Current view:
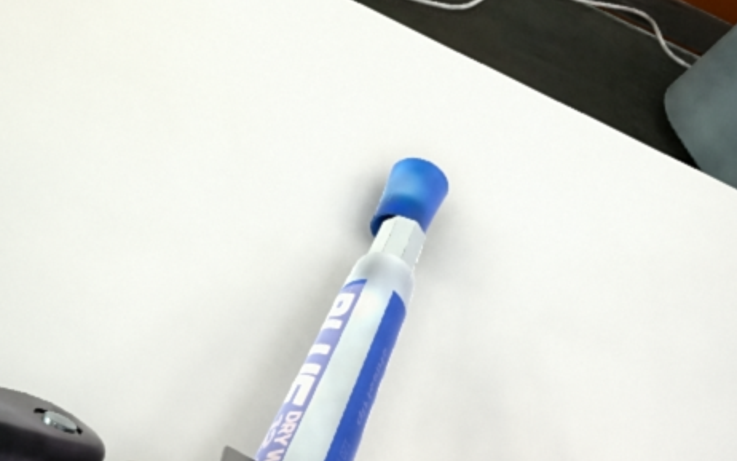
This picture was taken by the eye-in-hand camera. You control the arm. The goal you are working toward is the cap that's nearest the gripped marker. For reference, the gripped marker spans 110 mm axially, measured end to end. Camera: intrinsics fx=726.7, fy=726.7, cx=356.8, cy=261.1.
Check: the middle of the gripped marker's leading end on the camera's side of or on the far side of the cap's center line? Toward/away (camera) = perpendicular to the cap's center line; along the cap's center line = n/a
camera's side
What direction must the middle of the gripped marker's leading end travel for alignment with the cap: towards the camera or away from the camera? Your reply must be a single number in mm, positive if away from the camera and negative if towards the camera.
10.2
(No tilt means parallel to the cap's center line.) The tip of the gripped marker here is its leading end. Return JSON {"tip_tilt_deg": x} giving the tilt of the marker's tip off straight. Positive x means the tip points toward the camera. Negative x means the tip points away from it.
{"tip_tilt_deg": -10.9}
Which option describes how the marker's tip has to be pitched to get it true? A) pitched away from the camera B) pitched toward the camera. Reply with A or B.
B
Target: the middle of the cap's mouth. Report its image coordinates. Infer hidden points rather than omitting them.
[395, 232]
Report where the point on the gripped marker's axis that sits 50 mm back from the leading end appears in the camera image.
[347, 363]
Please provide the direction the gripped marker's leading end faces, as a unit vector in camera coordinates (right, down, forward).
[0.29, -0.58, 0.76]
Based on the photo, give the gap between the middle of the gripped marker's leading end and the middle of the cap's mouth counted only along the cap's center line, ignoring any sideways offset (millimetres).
9.2 mm
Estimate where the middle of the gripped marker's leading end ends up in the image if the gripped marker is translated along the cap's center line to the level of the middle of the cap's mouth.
[412, 213]
